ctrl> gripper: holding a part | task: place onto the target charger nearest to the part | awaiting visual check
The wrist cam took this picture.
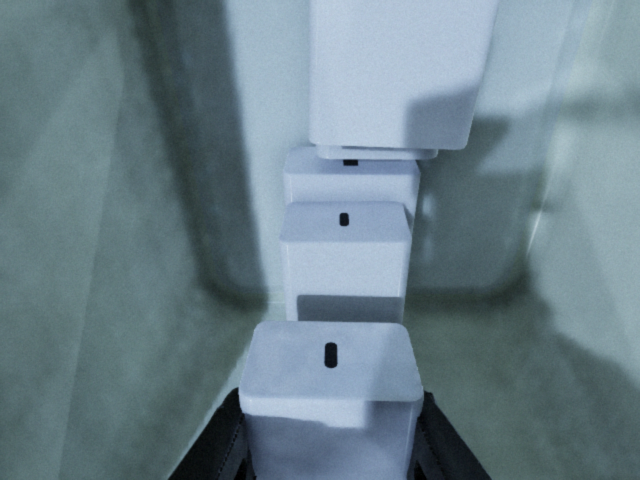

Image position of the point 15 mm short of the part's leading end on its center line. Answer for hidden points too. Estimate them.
(329, 424)

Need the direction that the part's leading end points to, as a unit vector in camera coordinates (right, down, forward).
[0.03, -0.44, 0.90]

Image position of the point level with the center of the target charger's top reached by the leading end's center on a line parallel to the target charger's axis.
(331, 319)

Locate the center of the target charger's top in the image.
(344, 297)

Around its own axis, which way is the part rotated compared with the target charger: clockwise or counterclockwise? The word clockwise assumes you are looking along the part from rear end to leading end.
Clockwise

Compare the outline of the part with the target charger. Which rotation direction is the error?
Clockwise

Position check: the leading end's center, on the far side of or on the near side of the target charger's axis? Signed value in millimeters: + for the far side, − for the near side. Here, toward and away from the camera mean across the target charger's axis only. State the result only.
9.8

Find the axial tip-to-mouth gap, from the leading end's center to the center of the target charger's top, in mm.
23.8

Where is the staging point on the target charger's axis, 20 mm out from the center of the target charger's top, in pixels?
(344, 345)

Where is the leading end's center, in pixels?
(329, 379)

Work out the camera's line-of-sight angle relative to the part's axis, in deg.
45.6

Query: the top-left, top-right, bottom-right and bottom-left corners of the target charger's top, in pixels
(279, 242), (410, 242), (398, 344), (289, 342)

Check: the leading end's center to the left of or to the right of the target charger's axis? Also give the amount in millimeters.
4.2 mm left

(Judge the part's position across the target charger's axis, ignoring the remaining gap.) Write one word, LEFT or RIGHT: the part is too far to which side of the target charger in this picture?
LEFT

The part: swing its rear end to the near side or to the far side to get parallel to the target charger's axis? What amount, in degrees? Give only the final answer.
7.3 degrees to the far side

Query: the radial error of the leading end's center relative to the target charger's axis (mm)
10.6
